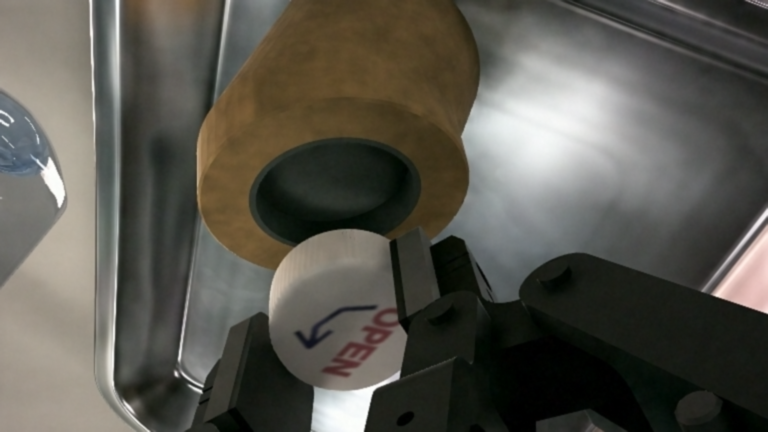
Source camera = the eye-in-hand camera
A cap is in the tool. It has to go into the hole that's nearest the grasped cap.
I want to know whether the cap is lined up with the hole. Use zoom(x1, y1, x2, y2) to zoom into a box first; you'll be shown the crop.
zoom(170, 60, 530, 420)
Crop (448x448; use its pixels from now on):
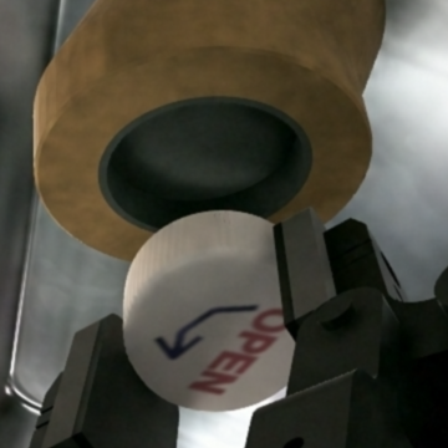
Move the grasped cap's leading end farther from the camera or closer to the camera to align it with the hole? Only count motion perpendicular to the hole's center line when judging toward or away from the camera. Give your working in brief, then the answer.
Leading end at [218, 294], hole at [206, 172]
Gap along the axis ≈ 16.4 mm
Pushed straight in, it lands at [208, 217]
Its miss has a component of 45.6 px farther from the camera
Scale that way ≈ 3.58 px/mm
Offset = 45.6 / 3.58 = 12.7 mm
Answer: Closer
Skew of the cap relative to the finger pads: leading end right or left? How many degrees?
0°
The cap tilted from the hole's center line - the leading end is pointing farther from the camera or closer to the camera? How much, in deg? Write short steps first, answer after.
If it were straight, the cap would be seen about 57° from end-on
It's seen about 32° from end-on
Its rear end leans 57 - 32 = 25° closer to the camera, so its leading end points farther from the camera
Answer: 25° farther
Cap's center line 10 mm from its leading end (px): [222, 327]
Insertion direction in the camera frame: [-0.13, -0.78, 0.62]
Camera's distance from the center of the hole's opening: 18.8 cm
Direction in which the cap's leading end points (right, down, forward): [-0.09, -0.45, 0.89]
